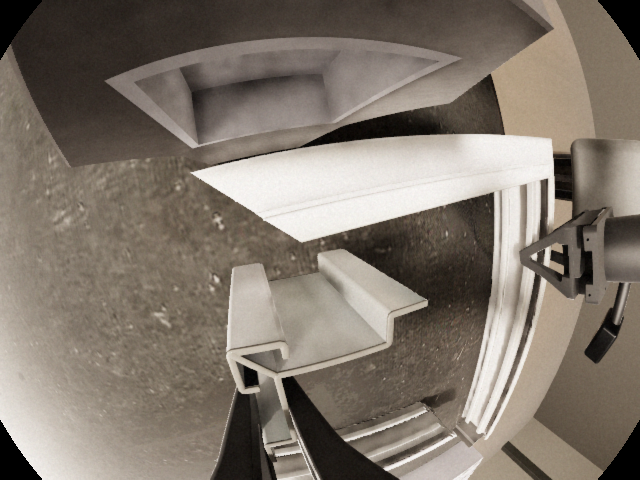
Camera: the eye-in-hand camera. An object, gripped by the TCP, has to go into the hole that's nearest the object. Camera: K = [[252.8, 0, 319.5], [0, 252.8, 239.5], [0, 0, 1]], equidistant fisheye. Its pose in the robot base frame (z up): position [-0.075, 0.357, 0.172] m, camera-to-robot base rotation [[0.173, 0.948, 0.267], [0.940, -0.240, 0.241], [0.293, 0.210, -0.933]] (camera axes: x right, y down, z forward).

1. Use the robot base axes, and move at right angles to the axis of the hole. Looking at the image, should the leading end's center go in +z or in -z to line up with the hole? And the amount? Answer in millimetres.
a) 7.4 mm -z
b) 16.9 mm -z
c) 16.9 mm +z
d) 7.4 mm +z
d
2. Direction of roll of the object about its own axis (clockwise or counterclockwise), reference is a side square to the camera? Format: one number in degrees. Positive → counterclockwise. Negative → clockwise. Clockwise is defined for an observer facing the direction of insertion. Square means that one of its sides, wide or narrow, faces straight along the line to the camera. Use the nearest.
-12
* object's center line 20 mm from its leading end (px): (311, 334)
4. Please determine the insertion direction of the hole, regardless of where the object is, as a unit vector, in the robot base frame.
[-1.00, 0.00, 0.00]
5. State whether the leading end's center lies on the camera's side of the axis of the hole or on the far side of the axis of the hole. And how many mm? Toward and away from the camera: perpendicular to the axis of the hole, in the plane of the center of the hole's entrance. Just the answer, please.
7.1 mm to the far side
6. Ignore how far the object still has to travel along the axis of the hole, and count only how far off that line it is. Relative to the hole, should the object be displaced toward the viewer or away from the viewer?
Toward the viewer
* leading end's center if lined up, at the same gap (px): (314, 290)
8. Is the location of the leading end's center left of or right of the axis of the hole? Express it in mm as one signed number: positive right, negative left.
-2.1
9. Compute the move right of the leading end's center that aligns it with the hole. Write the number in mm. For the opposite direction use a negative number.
2.1
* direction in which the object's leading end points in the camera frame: [-0.09, -0.97, -0.23]
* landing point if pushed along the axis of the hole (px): (272, 114)
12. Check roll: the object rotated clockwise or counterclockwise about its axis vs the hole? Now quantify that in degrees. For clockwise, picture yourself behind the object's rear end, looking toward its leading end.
0°
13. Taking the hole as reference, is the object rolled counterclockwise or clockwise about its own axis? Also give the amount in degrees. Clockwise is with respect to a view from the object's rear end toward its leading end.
0°
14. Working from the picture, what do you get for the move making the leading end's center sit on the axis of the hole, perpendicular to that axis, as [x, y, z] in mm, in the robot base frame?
[0.0, 0.9, 7.4]
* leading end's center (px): (305, 281)
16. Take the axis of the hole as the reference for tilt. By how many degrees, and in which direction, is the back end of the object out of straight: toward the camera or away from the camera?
2°, toward the camera
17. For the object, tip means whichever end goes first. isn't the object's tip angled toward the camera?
no
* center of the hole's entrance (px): (278, 106)
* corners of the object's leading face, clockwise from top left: (231, 267), (342, 248), (428, 300), (224, 351)
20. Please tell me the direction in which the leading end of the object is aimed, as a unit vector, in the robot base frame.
[-1.00, 0.09, -0.01]
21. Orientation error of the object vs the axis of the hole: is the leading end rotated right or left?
right
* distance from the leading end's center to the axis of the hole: 7.4 mm
